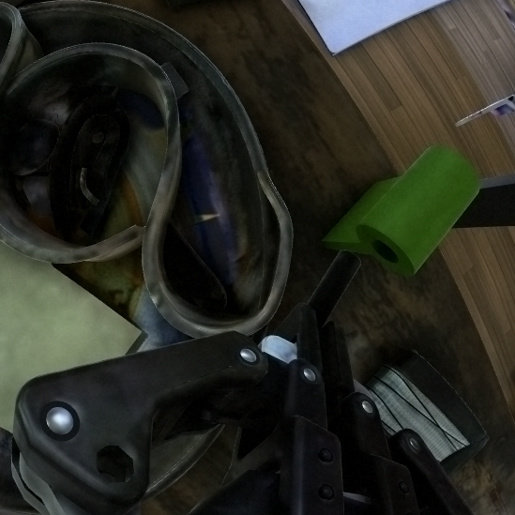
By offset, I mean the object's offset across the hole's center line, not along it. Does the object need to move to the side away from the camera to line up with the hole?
Yes
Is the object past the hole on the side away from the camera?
No
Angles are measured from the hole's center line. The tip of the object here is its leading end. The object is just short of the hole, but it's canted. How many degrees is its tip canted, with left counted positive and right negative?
+9.0°
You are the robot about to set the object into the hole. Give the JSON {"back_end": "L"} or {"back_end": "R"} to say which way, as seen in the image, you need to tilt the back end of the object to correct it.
{"back_end": "L"}
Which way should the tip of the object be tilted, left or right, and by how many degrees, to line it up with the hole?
Right, 9.0 degrees
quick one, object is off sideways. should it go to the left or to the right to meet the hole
to the right
